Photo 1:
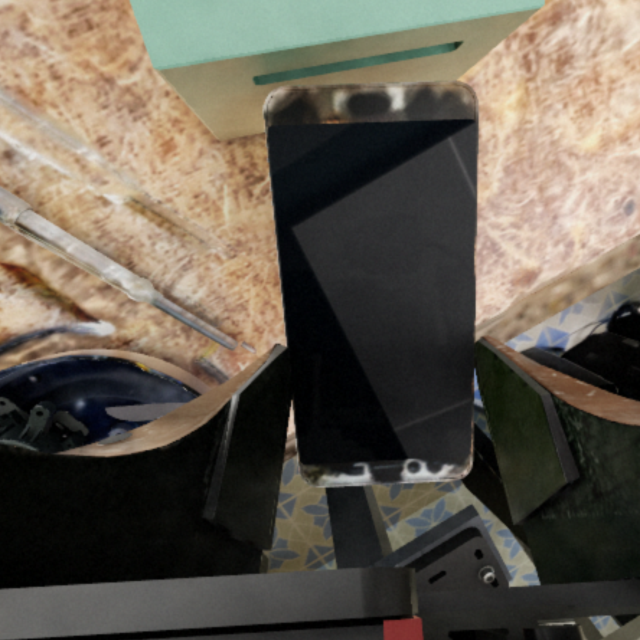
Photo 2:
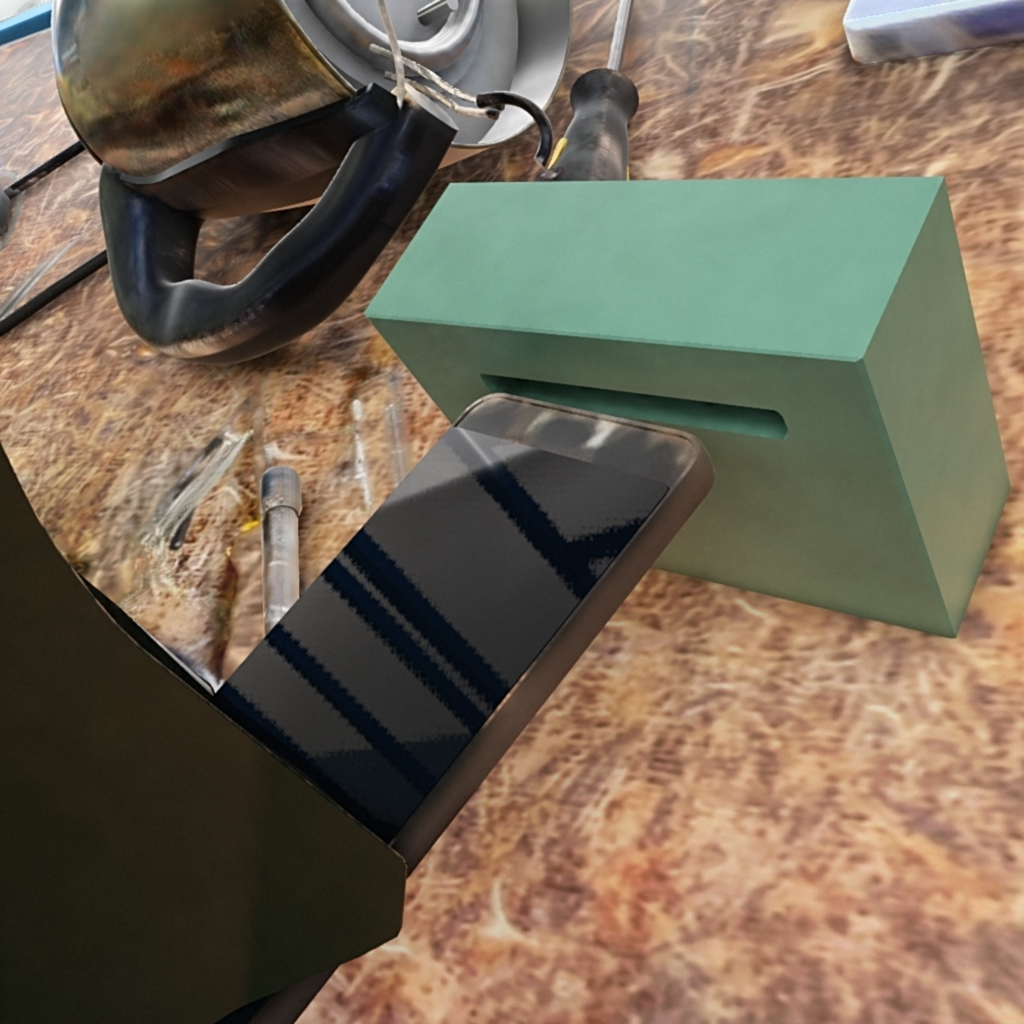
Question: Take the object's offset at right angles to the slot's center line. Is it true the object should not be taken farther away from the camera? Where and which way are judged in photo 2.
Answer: No
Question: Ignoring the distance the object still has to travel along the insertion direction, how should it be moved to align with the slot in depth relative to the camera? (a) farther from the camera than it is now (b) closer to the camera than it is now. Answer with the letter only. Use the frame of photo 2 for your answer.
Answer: a
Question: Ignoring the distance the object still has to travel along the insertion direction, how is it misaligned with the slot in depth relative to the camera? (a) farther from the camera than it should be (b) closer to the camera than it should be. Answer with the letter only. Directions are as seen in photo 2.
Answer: b
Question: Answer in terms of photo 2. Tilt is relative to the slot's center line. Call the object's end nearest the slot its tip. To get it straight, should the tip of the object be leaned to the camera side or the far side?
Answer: Lean it 4° to the far side.
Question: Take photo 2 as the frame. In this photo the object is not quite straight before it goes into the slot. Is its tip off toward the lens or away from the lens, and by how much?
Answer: Toward the lens, 4°
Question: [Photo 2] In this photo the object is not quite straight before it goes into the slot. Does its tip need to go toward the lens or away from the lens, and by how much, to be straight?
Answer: Away from the lens, 4°
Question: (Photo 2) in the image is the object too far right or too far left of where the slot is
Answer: too far left
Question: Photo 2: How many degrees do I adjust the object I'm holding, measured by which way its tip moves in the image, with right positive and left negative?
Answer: -11°
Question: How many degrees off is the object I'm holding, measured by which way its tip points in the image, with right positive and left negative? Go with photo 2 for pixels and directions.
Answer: 11°
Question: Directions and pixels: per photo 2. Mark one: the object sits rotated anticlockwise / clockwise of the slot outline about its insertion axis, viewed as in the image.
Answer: anticlockwise
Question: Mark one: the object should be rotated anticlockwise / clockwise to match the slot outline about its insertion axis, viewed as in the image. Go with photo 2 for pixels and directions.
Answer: clockwise
